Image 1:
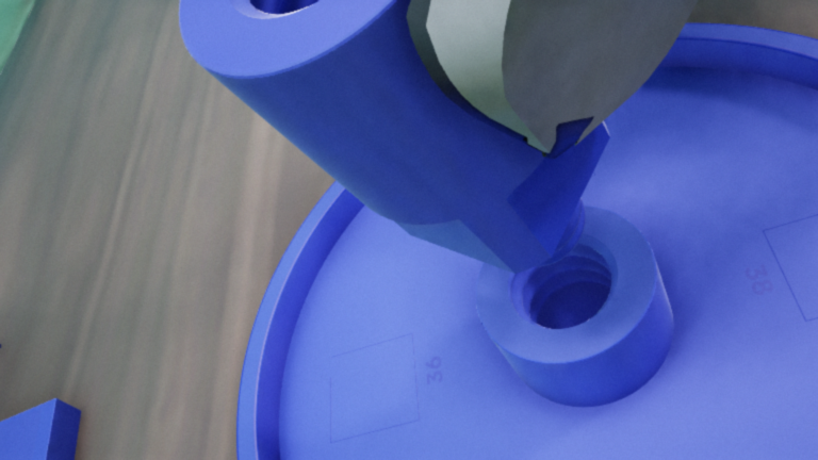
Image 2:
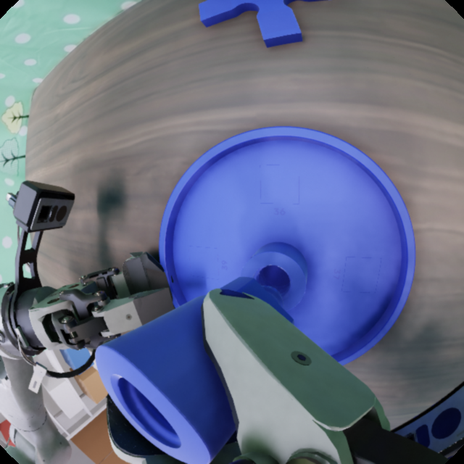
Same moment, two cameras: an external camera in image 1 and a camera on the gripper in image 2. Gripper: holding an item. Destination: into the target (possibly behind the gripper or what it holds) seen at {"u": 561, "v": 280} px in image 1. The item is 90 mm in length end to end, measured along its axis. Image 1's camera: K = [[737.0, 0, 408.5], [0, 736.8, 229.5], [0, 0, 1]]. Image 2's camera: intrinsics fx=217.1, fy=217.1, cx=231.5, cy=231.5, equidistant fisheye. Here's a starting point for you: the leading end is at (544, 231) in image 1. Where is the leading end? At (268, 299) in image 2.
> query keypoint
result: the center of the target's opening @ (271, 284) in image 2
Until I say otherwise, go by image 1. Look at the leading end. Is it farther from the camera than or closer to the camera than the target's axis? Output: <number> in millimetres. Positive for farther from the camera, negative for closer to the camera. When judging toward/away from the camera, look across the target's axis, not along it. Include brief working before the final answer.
Image 1: leading end at (544, 231), target at (561, 280)
Image 2: leading end at (268, 299), target at (271, 284)
Let g be the gap along the axis, d the offset away from image 1's camera, and s the offset to the right in image 1
s ≈ 1.5 mm
In image 1 it looks 11.2 mm out along the axis: 0.56 g + 0.83 d - 0.01 s = 11.2
In image 2 it looks 8.5 mm out along the axis: 0.46 g - 0.47 d + 0.75 s = 8.5
Solving: g = 17.7 mm, d = 1.6 mm
So: 1.6
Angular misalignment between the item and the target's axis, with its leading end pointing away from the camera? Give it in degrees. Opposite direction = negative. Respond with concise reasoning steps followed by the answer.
Leading end at (544, 231)
50 mm back along its center line: (445, 108)
If it were straight, that would be at (463, 70)
The difference has a component of 22.5 px closer to the camera
At about 3.74 px/mm, that's 22.5 / 3.74 = 6.0 mm
Its back end leans asin(6.0 / 50) = 7° that way, so its leading end points farther from the camera
So: 7
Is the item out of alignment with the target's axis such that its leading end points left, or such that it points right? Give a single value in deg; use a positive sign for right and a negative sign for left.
6
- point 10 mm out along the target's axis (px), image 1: (550, 258)
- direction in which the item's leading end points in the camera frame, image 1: [0.47, 0.42, 0.78]
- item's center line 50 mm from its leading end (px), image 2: (221, 346)
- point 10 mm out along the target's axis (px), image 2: (268, 291)
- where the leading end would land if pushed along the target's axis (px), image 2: (273, 286)
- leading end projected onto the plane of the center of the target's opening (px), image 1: (565, 273)
